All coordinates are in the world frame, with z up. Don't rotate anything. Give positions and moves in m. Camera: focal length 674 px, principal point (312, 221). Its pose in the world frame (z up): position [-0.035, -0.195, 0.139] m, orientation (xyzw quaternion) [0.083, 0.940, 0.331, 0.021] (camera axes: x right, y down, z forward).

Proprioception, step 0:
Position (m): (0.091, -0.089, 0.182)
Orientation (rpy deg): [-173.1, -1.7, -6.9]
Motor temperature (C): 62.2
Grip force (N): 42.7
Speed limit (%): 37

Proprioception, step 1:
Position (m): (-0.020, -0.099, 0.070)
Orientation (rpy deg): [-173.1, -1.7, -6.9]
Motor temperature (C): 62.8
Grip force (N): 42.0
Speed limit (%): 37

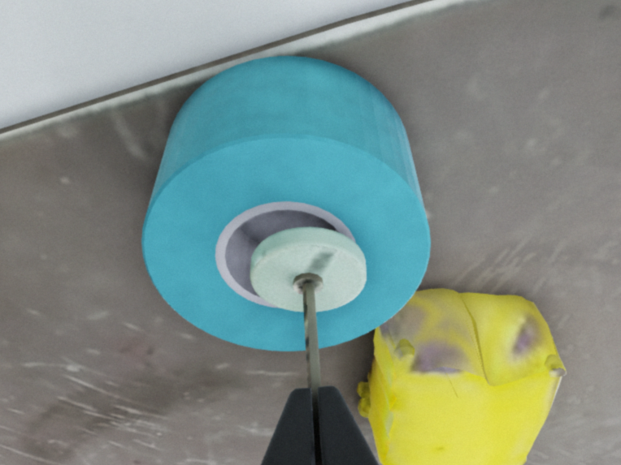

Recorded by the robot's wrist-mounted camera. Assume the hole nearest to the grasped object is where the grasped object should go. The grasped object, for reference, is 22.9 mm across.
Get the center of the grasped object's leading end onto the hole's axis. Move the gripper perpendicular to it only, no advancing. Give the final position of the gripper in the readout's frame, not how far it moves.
(-0.015, -0.098, 0.070)
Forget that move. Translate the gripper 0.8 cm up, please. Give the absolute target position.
(-0.020, -0.099, 0.078)
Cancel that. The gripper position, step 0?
(0.091, -0.089, 0.182)
